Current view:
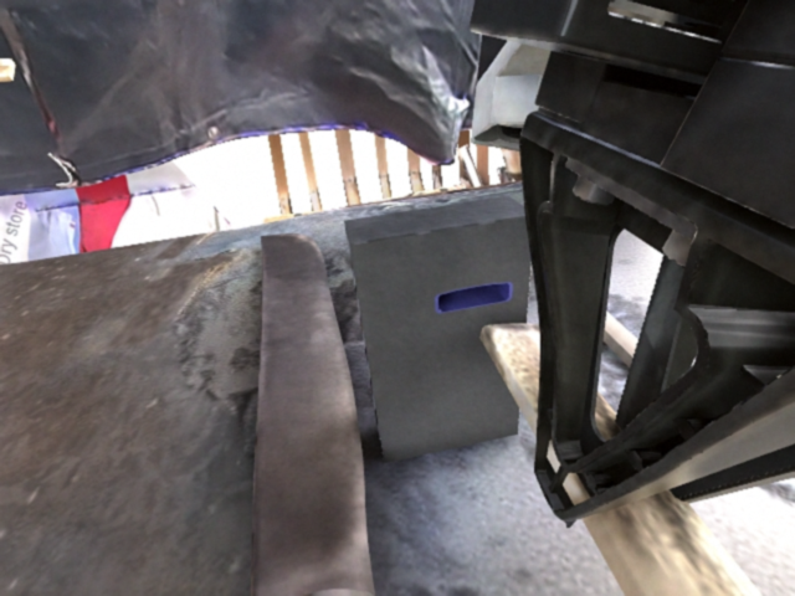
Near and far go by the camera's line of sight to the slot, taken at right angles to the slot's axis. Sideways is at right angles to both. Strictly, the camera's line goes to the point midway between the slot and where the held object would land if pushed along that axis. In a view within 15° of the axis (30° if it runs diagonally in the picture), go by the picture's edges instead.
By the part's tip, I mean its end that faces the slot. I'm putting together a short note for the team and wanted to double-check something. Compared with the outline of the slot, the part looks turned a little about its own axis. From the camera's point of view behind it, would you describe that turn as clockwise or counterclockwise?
Clockwise
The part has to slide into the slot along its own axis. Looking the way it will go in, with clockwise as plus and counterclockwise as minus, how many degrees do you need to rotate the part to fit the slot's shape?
-12°
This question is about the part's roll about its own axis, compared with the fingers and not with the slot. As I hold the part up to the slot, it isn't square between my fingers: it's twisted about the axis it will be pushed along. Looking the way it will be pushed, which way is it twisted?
Counterclockwise
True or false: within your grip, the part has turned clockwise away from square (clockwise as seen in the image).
False
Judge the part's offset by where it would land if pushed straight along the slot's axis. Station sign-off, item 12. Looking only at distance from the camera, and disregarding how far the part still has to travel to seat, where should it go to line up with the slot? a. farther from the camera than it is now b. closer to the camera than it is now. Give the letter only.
b
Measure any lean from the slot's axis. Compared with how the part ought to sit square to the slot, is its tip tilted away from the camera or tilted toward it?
Toward it
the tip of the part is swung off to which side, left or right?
right
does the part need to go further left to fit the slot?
yes
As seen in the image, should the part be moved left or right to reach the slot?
Left
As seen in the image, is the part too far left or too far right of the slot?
Too far right
